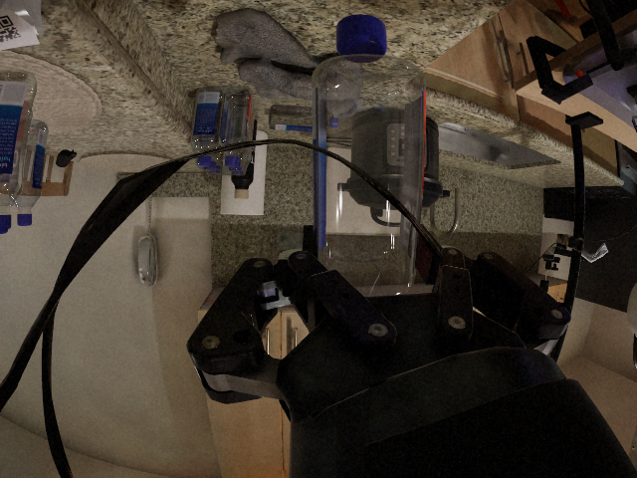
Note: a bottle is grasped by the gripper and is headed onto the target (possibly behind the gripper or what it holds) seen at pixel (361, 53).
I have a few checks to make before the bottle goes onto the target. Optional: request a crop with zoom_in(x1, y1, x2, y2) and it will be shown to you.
zoom_in(240, 0, 470, 230)
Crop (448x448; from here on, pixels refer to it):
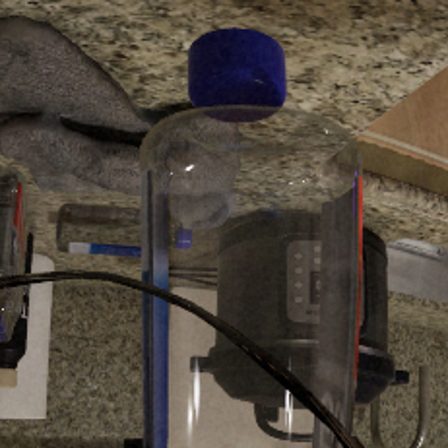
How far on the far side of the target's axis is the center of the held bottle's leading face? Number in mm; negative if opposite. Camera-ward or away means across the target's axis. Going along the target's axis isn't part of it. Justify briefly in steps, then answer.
Leading end at (248, 129), target at (237, 104)
Gap along the axis ≈ 11.6 mm
Pushed straight on, it lands at (247, 98)
Its miss has a component of 5.8 px nearer to the camera
Scale that way ≈ 1.71 px/mm
Offset = 5.8 / 1.71 = 3.4 mm
Final answer: -3.4
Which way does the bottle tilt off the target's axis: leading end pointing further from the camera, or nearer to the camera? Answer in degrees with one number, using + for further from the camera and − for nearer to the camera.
-14
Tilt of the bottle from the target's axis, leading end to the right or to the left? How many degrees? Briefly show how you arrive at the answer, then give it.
Leading end at (248, 129)
50 mm back along its center line: (248, 291)
If it were straight, that would be at (248, 285)
The difference has a component of 1.3 px to the right
At about 3.52 px/mm, that's 1.3 / 3.52 = 0.4 mm
Its tail end leans asin(0.4 / 50) = 0° that way
Final answer: 0 deg
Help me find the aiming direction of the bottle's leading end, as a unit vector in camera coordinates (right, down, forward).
[-0.01, -0.95, -0.32]
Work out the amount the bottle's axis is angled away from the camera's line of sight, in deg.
73
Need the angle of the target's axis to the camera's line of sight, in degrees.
56
